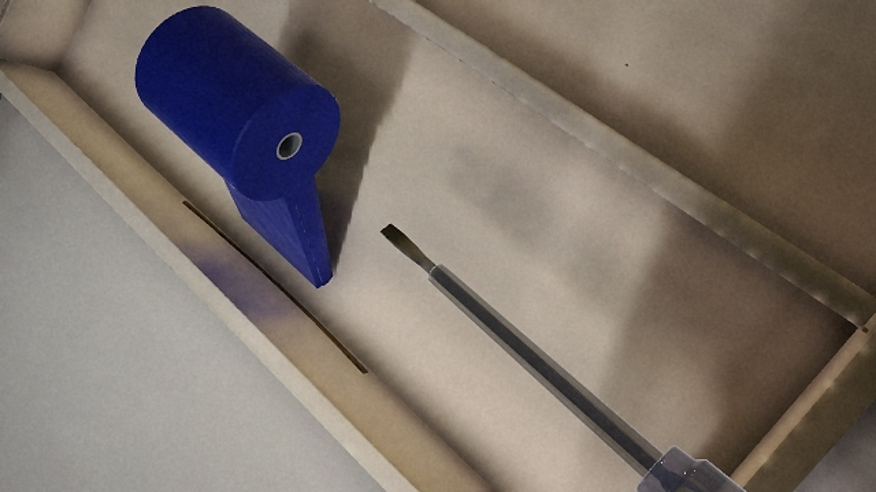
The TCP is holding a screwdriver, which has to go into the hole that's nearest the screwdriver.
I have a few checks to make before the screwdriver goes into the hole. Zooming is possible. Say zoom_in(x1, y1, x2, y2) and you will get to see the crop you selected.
zoom_in(190, 40, 490, 340)
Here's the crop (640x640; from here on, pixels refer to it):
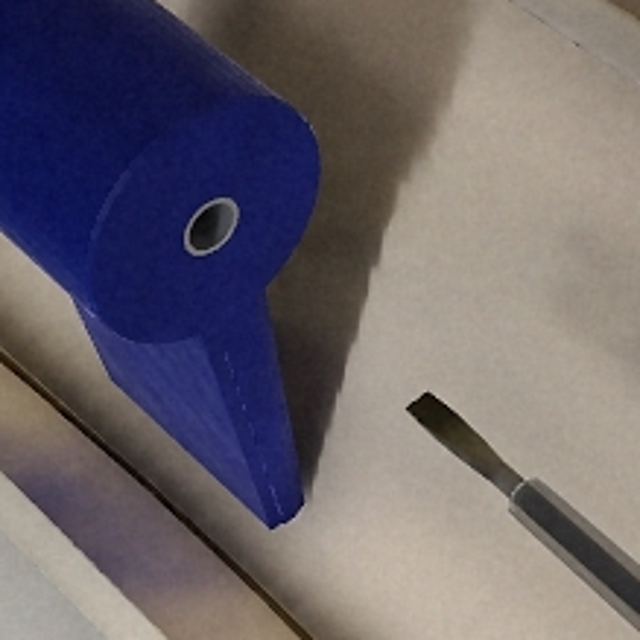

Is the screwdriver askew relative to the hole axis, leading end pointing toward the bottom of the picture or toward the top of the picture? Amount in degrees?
1.3° up

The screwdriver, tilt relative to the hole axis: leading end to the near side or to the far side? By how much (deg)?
1.8° to the far side

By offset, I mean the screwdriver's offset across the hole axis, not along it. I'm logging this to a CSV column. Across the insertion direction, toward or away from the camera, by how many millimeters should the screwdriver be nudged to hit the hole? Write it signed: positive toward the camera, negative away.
7.0

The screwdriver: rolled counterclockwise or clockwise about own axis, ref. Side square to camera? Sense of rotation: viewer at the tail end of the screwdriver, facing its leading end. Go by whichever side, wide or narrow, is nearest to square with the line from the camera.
clockwise
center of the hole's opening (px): (211, 226)
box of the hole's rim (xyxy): [189, 203, 233, 250]
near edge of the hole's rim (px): (198, 215)
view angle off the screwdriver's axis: 61.2°
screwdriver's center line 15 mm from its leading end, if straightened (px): (531, 496)
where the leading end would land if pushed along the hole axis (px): (244, 255)
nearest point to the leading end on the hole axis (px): (390, 377)
